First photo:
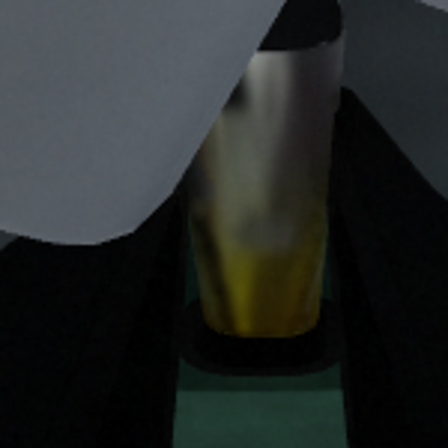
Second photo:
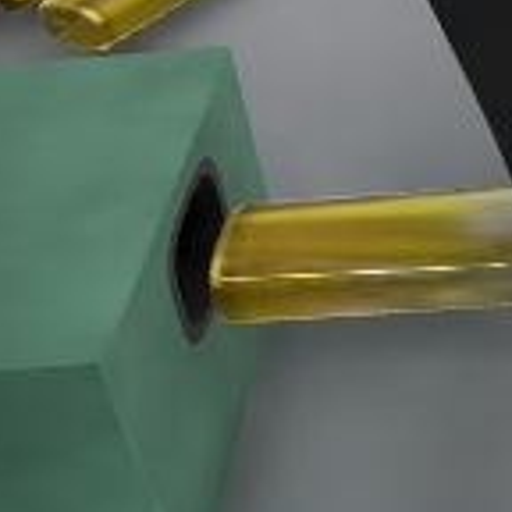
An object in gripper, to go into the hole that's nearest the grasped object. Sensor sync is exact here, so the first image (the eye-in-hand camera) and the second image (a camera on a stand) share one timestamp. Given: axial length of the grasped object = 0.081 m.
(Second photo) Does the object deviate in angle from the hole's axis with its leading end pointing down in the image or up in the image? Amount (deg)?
0°
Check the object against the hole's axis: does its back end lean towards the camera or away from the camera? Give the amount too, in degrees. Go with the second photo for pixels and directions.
Towards, 1°
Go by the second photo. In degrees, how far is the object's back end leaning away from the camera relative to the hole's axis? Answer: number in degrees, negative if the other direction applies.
-1
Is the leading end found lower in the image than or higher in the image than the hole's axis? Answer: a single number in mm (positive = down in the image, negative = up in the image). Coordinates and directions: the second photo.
2.3
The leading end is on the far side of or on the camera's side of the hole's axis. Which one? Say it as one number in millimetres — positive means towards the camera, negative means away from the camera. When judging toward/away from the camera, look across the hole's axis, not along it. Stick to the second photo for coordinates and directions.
-1.4
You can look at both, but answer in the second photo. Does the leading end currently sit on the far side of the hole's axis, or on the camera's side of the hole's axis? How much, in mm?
Far side, 1.4 mm
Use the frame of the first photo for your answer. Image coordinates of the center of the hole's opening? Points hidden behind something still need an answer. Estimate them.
(261, 333)
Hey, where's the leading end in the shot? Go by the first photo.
(261, 315)
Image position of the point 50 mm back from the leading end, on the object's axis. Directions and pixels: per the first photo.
(257, 167)
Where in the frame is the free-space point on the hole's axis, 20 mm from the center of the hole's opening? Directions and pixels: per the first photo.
(257, 286)
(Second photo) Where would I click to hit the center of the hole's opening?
(202, 248)
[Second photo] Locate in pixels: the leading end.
(224, 262)
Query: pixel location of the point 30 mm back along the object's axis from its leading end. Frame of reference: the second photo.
(438, 248)
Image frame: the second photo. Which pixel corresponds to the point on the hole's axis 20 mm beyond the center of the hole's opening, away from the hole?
(345, 237)
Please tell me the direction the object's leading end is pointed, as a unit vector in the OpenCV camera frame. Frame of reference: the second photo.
[-1.00, 0.06, 0.07]
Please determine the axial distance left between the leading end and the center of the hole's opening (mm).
2.5 mm
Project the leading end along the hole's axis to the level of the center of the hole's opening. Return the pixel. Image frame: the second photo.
(206, 264)
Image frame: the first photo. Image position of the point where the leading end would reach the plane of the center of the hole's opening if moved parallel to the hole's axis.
(261, 320)
